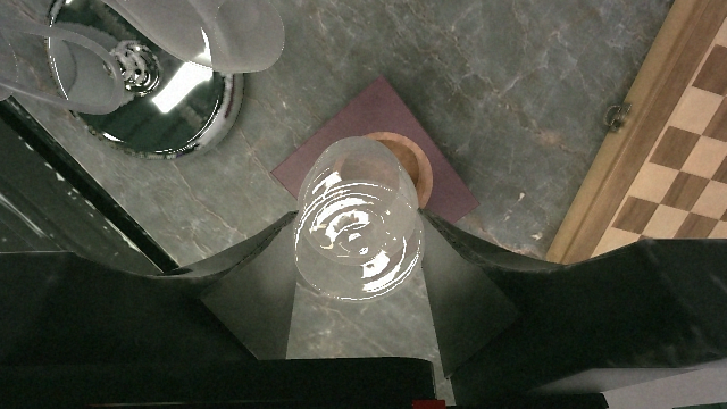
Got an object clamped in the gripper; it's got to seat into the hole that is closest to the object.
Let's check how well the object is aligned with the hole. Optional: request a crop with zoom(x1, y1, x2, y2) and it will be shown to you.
zoom(220, 70, 470, 320)
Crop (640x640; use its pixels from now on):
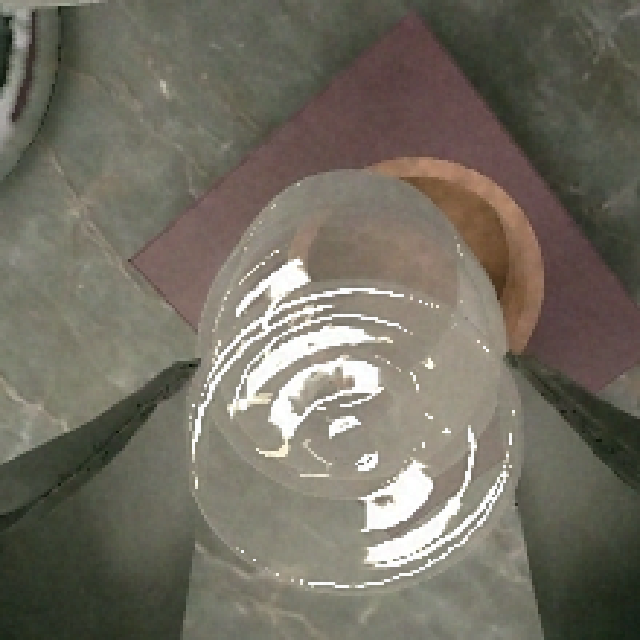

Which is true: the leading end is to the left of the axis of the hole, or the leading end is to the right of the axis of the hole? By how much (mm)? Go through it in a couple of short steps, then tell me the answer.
Leading end at (351, 285), hole at (414, 289)
Gap along the axis ≈ 10.7 mm
Pushed straight in, it lands at (352, 276)
Its miss has a component of 60.2 px left
Scale that way ≈ 3.24 px/mm
Offset = 60.2 / 3.24 = 18.6 mm
Answer: left, 18.6 mm

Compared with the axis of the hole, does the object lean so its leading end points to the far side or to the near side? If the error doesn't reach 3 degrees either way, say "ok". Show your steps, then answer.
Leading end at (351, 285)
50 mm back along its center line: (352, 335)
If it were straight, that would be at (349, 341)
The difference has a component of 4.9 px to the near side
At about 3.98 px/mm, that's 4.9 / 3.98 = 1.2 mm
Its rear end leans asin(1.2 / 50) = 1° that way, so its leading end points to the far side
Answer: ok

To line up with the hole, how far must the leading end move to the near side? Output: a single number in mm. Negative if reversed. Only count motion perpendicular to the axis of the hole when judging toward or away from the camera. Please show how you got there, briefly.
Leading end at (351, 285), hole at (414, 289)
Gap along the axis ≈ 10.7 mm
Pushed straight in, it lands at (352, 276)
Its miss has a component of 19.2 px to the near side
Scale that way ≈ 3.13 px/mm
Offset = 19.2 / 3.13 = 6.1 mm
Answer: -6.1

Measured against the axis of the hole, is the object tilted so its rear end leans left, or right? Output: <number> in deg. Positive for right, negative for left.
1

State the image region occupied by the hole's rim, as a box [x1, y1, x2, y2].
[302, 177, 525, 392]

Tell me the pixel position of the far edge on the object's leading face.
(362, 391)

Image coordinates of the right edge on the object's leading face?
(466, 274)

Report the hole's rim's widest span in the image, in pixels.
225 px

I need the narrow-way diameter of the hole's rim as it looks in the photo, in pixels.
215 px

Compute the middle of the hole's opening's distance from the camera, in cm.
25.3 cm

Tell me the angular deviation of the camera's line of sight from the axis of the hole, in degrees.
16 degrees

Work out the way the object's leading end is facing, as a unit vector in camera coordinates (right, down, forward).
[-0.02, -0.31, 0.95]
